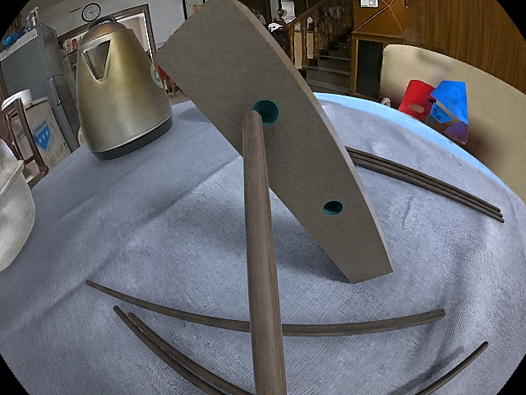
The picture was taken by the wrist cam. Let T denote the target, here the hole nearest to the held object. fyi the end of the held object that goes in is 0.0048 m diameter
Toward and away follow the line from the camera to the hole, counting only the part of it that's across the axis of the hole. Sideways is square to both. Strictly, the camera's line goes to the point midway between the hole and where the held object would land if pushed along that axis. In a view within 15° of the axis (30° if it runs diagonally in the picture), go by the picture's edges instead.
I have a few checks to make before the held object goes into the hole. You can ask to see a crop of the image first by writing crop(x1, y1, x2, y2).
crop(170, 80, 330, 240)
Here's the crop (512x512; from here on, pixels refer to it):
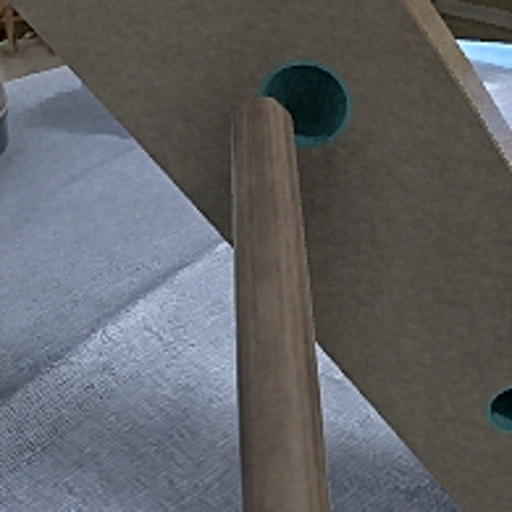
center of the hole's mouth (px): [304, 104]
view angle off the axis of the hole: 20°

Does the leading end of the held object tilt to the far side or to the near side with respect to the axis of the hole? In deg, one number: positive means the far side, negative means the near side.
-17

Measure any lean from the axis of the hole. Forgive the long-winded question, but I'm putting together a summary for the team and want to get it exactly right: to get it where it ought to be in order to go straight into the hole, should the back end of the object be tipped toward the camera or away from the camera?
Toward
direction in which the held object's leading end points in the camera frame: [-0.07, -0.90, 0.44]
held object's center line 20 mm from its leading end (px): [274, 334]
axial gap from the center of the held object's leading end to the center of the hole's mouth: 3.7 mm
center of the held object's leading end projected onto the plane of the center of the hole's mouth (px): [268, 97]
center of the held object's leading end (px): [261, 111]
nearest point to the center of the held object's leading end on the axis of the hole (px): [298, 120]

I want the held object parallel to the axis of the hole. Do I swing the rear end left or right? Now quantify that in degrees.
left, 18°

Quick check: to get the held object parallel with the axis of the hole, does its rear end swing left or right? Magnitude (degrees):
left, 18°
